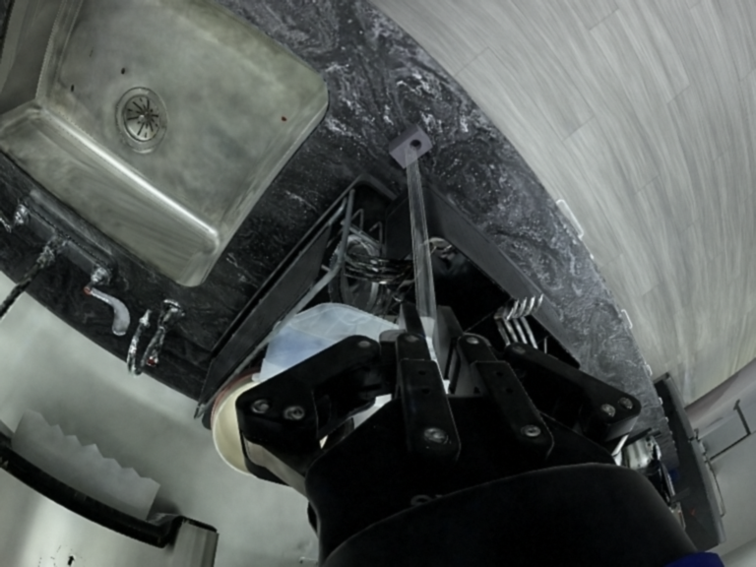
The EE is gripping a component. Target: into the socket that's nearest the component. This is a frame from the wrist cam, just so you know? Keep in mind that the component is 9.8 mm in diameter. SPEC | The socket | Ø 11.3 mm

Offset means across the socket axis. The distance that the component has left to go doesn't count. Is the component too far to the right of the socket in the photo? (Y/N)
N

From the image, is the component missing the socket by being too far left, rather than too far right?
Yes

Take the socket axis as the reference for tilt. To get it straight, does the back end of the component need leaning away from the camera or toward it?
Toward the camera

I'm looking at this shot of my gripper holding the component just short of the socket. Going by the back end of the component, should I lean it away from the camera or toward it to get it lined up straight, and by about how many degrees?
Toward the camera, 6°

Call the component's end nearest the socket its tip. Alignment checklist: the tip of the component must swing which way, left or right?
left
